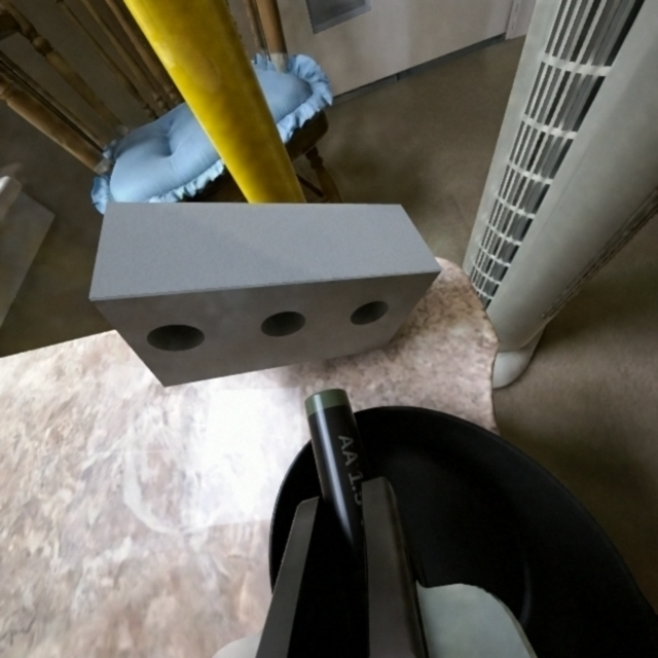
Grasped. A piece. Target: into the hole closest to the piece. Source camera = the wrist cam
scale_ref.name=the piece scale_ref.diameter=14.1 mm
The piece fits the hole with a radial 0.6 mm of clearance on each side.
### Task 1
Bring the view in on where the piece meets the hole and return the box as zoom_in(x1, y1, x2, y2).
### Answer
zoom_in(130, 250, 520, 640)
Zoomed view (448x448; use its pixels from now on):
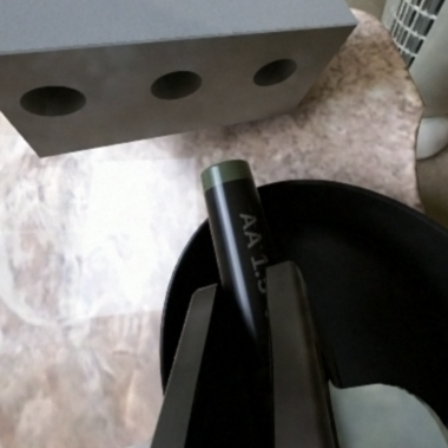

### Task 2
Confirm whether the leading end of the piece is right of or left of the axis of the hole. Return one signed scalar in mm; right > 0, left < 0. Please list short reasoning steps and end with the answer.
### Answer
Leading end at [223, 165], hole at [176, 86]
Gap along the axis ≈ 24.8 mm
Pushed straight in, it lands at [202, 91]
Its miss has a component of 23.7 px right
Scale that way ≈ 3.28 px/mm
Offset = 23.7 / 3.28 = 7.2 mm
Final answer: 7.2

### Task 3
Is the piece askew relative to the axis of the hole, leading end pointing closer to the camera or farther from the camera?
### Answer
farther

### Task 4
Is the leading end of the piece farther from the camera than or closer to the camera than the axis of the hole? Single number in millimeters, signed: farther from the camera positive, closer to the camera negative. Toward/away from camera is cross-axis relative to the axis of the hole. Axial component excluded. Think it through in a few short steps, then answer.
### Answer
Leading end at [223, 165], hole at [176, 86]
Gap along the axis ≈ 24.8 mm
Pushed straight in, it lands at [202, 91]
Its miss has a component of 11.1 px farther from the camera
Scale that way ≈ 1.67 px/mm
Offset = 11.1 / 1.67 = 6.6 mm
Final answer: 6.6

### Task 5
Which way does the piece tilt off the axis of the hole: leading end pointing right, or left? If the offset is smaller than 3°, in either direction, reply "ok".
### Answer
ok

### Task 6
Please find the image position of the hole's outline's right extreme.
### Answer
[201, 79]

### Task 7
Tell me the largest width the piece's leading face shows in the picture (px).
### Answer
50 px

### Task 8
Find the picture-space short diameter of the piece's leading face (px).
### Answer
16 px

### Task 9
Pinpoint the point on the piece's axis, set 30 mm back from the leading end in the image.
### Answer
[254, 288]

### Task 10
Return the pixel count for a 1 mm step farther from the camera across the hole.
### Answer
1.8

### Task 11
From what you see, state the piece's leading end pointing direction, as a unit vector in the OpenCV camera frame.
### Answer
[-0.25, -0.83, 0.50]

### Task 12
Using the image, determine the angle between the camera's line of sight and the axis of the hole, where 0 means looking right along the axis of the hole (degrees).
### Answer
58°

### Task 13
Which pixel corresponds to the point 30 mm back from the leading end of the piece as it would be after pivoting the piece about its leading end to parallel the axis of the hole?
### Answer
[257, 286]

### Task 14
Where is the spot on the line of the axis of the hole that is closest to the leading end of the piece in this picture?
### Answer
[195, 165]
